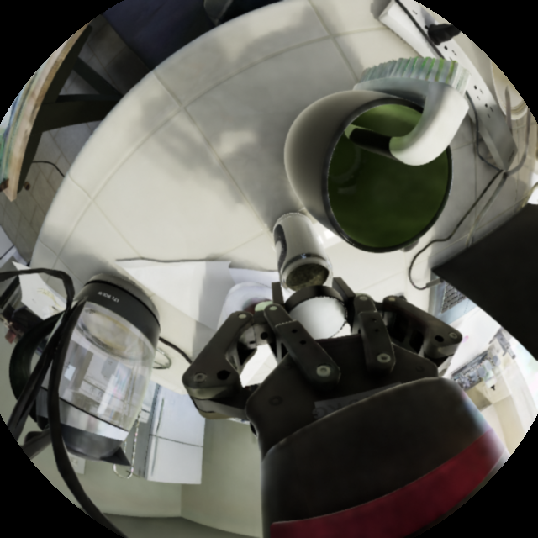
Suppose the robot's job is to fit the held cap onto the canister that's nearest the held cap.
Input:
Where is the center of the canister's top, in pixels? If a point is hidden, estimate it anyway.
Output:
[307, 277]
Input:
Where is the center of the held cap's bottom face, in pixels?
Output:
[312, 311]
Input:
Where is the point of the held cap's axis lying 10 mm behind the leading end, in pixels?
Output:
[315, 320]
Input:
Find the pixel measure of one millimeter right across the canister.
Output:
1.3
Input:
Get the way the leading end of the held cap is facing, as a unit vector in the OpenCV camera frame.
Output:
[-0.04, -0.48, 0.87]
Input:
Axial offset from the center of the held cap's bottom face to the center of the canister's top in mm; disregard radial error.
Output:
28 mm
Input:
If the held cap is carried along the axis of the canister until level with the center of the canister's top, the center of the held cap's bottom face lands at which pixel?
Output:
[306, 284]
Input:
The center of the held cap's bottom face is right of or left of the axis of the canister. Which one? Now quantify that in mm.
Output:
2 mm left
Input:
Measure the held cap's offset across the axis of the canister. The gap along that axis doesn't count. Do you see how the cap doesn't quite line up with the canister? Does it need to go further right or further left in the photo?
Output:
It needs to go further right.
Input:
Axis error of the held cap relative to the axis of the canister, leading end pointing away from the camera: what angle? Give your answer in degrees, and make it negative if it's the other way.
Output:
9
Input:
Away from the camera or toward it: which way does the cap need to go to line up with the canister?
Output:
toward
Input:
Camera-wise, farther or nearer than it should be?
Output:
Farther
